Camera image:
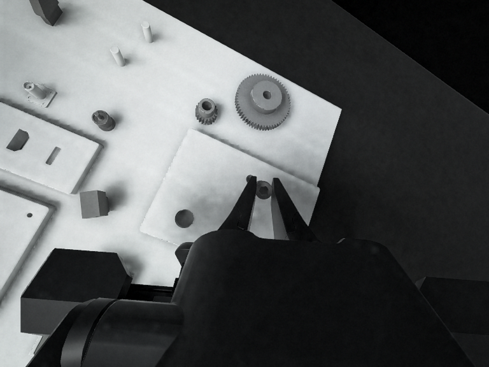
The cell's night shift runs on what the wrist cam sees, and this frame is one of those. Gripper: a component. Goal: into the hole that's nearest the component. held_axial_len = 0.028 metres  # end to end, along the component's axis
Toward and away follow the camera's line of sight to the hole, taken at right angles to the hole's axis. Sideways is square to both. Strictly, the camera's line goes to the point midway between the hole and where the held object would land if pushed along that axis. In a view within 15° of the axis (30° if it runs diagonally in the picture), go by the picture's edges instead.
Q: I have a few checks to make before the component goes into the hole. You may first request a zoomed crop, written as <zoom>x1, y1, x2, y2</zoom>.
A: <zoom>200, 160, 300, 260</zoom>
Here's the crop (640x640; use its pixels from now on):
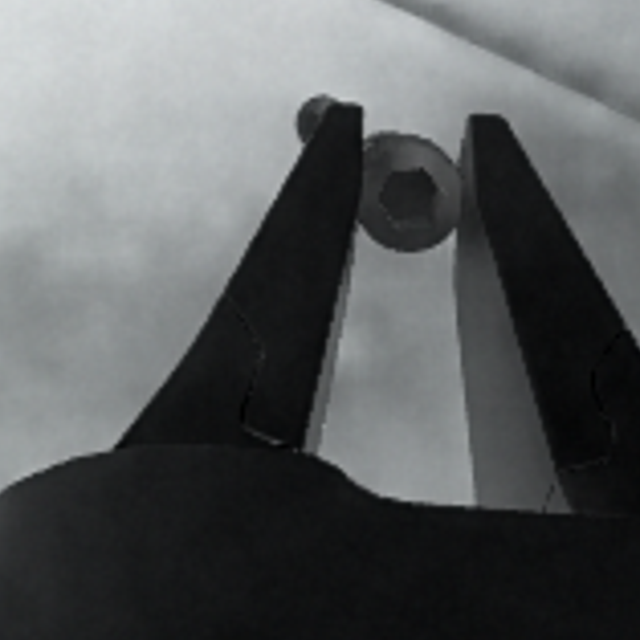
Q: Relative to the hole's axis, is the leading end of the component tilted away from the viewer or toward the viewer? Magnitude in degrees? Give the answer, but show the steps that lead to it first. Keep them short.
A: Leading end at (386, 159)
20 mm back along its center line: (402, 185)
If it were straight, that would be at (435, 138)
The difference has a component of 47.3 px toward the viewer
At about 7.91 px/mm, that's 47.3 / 7.91 = 6.0 mm
Its rear end leans asin(6.0 / 20) = 17° that way, so its leading end points away from the viewer
Answer: 17° away
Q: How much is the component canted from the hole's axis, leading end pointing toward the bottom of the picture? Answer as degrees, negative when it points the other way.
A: -9
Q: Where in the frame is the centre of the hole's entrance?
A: (324, 124)
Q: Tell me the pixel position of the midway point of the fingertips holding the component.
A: (401, 137)
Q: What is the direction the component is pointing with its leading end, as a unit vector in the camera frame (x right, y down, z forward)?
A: [-0.02, -0.15, 0.99]
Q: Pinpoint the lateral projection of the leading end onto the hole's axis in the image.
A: (380, 90)
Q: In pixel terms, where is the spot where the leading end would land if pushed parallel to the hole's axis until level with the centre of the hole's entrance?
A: (328, 184)
